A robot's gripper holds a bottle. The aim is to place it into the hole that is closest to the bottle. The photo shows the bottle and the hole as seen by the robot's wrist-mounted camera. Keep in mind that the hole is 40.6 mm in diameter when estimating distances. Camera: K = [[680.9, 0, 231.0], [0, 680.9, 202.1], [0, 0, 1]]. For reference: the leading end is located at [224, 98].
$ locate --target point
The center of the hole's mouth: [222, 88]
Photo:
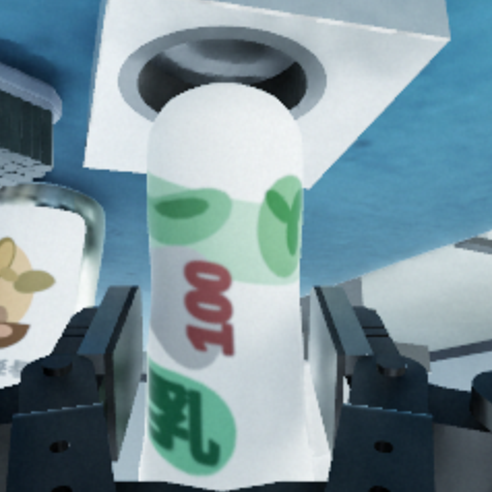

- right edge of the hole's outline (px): [307, 88]
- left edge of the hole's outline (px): [137, 89]
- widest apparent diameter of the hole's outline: 171 px
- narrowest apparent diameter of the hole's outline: 89 px
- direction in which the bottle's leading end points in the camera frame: [-0.01, -0.97, 0.25]
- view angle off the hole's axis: 59°
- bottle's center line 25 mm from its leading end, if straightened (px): [225, 195]
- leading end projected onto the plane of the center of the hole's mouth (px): [224, 89]
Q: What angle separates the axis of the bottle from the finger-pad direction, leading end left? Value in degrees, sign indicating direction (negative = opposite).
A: 0
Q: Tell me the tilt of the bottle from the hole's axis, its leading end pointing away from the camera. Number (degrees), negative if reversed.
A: -7
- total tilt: 7°
